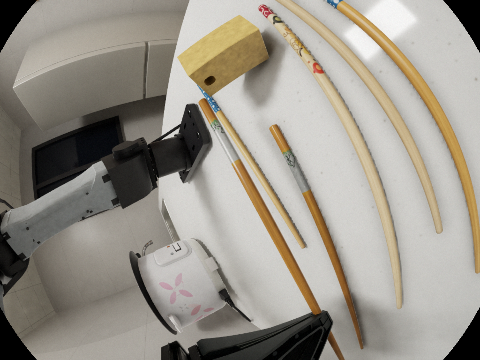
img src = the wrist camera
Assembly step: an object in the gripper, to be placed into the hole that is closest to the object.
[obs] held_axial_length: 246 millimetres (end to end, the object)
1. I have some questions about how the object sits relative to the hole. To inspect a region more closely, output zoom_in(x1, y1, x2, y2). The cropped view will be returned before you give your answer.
zoom_in(150, 50, 250, 150)
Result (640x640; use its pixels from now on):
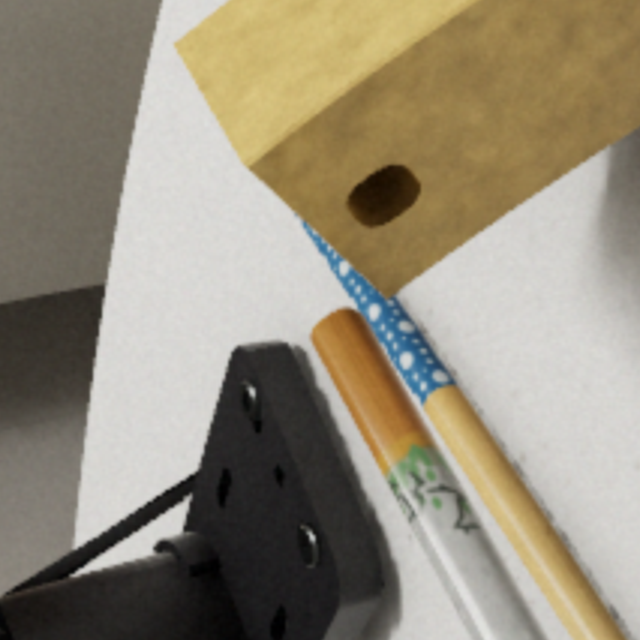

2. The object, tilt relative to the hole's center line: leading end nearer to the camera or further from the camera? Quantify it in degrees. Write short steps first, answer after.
Leading end at (336, 326)
30 mm back along its center line: (442, 515)
If it were straight, that would be at (443, 513)
The difference has a component of 1.4 px further from the camera
At about 4.7 px/mm, that's 1.4 / 4.7 = 0.3 mm
Its tail end leans asin(0.3 / 30) = 1° that way, so its leading end points nearer to the camera
So: nearer, 1°

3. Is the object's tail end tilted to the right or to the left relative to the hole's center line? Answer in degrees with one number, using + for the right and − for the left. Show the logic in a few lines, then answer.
Leading end at (336, 326)
30 mm back along its center line: (442, 515)
If it were straight, that would be at (443, 513)
The difference has a component of 2.3 px to the left
At about 9.46 px/mm, that's 2.3 / 9.46 = 0.2 mm
Its tail end leans asin(0.2 / 30) = 0° that way
So: 0

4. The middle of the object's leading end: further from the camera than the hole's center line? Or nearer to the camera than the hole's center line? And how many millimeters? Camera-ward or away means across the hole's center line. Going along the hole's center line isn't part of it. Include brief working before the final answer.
Leading end at (336, 326), hole at (384, 196)
Gap along the axis ≈ 2.2 mm
Pushed straight in, it lands at (329, 314)
Its miss has a component of 73.3 px further from the camera
Scale that way ≈ 5.73 px/mm
Offset = 73.3 / 5.73 = 12.8 mm
So: further, 12.8 mm

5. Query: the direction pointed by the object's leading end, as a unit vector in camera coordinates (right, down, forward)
[-0.46, -0.86, 0.22]
